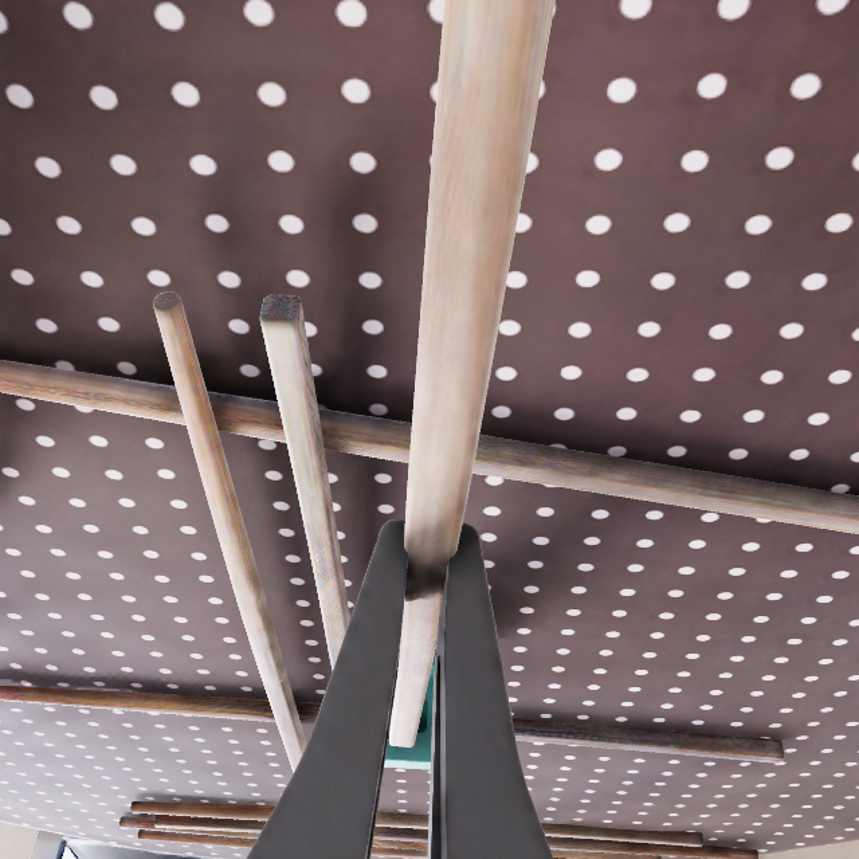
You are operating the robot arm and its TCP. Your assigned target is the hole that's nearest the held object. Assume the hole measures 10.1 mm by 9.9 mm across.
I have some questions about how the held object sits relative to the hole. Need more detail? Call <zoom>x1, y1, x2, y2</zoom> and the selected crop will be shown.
<zoom>310, 660, 480, 830</zoom>
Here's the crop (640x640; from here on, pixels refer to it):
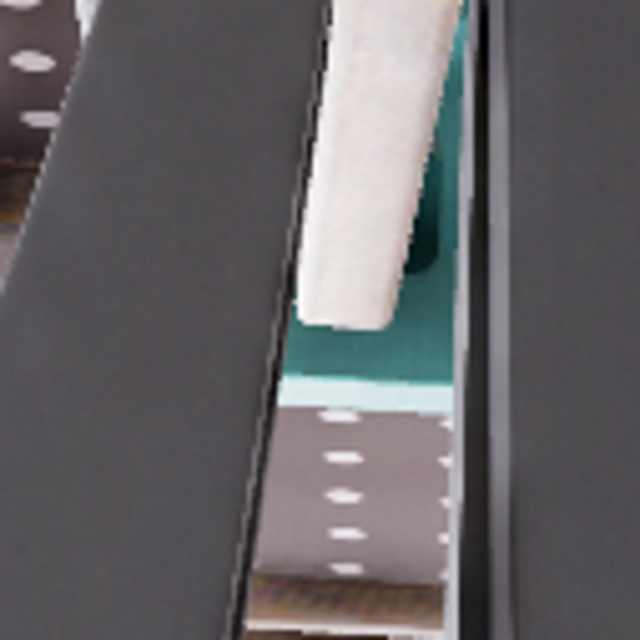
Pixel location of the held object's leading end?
(347, 278)
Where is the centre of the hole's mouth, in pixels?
(368, 193)
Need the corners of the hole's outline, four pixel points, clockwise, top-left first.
(300, 113), (445, 120), (437, 276), (289, 268)
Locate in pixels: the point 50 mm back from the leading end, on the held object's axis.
(369, 103)
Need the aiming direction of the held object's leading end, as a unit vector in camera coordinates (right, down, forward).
[-0.05, 0.46, 0.88]
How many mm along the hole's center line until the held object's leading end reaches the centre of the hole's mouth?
Unclear when looking along the axis: probably 0 to 17 mm. A side view would settle it.
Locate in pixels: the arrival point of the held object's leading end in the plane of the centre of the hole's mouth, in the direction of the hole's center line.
(348, 280)
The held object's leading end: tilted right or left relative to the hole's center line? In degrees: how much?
Left, 4 degrees
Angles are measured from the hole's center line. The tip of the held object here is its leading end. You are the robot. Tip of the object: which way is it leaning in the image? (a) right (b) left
b
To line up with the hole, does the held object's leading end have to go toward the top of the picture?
Yes
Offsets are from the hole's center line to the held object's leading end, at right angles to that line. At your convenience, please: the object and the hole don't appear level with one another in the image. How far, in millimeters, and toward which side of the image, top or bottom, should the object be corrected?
Toward the top, 6 mm
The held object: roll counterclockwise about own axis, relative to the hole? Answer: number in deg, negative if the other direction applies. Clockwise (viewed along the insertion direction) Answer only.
-2
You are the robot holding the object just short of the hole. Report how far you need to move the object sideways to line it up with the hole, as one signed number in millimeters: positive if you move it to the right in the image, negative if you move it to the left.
+1 mm
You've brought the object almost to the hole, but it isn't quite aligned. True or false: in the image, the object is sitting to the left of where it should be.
True
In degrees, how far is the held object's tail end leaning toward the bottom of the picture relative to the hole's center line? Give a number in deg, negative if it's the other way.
-5
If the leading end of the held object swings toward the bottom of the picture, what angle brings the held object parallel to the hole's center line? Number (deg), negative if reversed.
-5
